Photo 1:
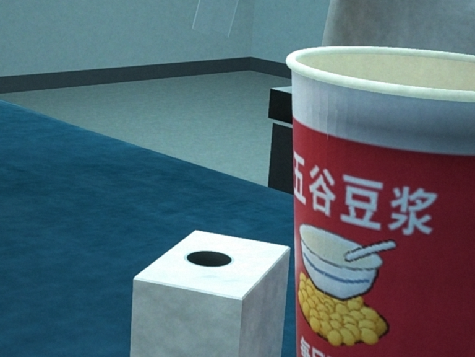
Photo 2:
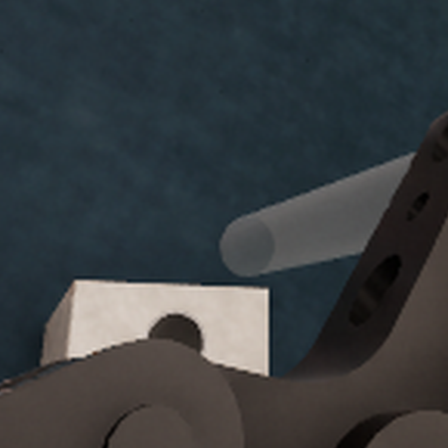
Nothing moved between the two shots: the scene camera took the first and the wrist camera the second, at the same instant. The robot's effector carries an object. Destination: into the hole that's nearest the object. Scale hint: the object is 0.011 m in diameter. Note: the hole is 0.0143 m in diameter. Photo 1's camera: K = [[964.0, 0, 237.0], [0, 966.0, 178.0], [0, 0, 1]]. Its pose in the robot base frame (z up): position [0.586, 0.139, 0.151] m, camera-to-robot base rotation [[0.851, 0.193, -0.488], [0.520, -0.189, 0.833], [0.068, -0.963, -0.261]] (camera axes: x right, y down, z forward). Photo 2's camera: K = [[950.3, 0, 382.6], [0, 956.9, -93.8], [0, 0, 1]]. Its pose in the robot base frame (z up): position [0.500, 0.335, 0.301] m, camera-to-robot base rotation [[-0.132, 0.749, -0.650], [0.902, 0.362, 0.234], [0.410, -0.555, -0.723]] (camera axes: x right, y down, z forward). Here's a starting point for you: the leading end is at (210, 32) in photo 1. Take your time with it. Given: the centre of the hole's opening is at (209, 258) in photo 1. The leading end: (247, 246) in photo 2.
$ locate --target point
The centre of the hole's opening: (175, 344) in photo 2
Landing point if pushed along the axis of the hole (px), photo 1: (196, 260)
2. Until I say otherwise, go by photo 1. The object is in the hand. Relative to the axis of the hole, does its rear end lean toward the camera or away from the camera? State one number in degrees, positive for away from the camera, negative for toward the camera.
-3
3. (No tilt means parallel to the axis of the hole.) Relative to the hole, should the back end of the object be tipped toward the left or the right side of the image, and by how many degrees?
Toward the left side, 11 degrees
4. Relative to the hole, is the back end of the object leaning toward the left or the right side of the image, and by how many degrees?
Toward the right side, 11 degrees
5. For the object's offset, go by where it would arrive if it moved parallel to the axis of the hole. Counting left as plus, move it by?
-3.9 mm
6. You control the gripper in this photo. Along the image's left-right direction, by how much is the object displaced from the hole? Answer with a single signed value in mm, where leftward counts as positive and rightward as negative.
+3.9 mm
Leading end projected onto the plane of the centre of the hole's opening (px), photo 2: (160, 331)
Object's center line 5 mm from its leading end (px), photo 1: (214, 16)
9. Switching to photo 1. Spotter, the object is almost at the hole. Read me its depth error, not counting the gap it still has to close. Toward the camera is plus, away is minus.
+2.7 mm
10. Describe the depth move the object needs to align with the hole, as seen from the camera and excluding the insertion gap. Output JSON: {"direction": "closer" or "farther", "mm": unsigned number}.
{"direction": "farther", "mm": 2.7}
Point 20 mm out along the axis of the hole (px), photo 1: (213, 198)
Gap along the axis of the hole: 71.3 mm
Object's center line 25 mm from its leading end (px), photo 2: (293, 232)
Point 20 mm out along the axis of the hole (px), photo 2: (196, 324)
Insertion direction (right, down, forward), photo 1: [-0.07, 0.96, 0.26]
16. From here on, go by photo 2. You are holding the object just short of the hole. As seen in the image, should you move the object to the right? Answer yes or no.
Yes
